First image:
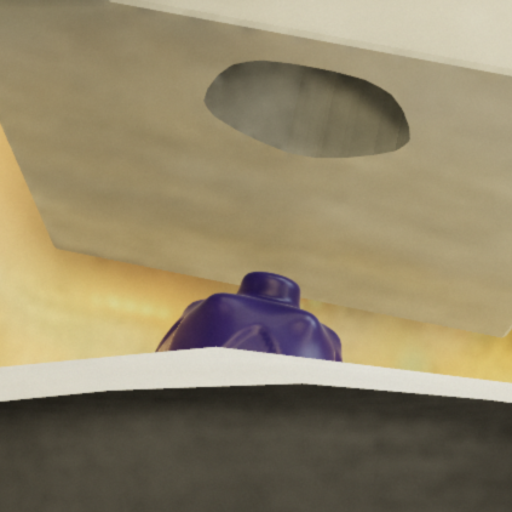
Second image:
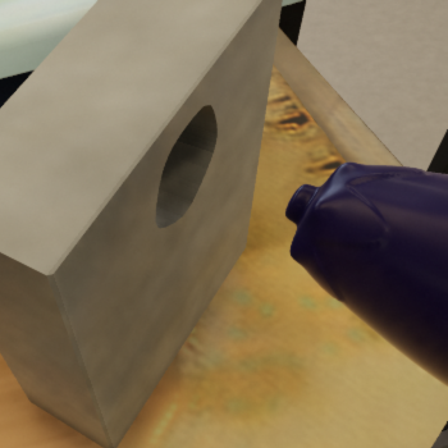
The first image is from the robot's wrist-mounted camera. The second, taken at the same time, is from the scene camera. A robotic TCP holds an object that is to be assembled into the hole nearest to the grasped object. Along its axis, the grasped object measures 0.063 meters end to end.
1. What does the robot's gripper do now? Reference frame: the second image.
Tilt the object's back end 5° up in the image and 4° closer to the camera, pivoting on its leading end. Shift the object 1.4 mm down in the image and 1.3 mm farther from the camera. Then push it straight in.

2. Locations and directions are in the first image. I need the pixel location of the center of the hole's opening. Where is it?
(307, 113)

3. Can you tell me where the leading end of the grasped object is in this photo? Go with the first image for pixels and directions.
(274, 275)

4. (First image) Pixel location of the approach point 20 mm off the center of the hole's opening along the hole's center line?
(274, 267)

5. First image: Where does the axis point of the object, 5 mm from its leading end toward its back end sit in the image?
(264, 315)

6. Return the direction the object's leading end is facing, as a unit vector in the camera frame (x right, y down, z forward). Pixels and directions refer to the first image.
[0.23, -0.97, 0.05]

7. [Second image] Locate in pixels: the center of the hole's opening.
(187, 170)

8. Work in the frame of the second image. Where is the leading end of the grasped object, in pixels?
(291, 198)

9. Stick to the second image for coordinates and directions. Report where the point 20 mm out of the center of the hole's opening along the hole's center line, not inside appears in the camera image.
(281, 203)

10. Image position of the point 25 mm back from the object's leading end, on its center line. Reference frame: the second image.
(427, 259)

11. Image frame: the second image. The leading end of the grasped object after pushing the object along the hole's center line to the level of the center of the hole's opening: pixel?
(188, 162)

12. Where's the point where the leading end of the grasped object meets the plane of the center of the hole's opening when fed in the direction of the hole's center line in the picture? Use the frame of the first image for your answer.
(309, 107)

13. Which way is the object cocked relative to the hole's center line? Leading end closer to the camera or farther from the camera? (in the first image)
closer

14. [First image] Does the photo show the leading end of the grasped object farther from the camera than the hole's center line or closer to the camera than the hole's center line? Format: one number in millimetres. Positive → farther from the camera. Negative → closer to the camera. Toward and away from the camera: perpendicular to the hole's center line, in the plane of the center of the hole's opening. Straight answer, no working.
-1.9

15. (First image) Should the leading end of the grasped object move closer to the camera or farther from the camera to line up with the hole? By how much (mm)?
farther, 1.9 mm
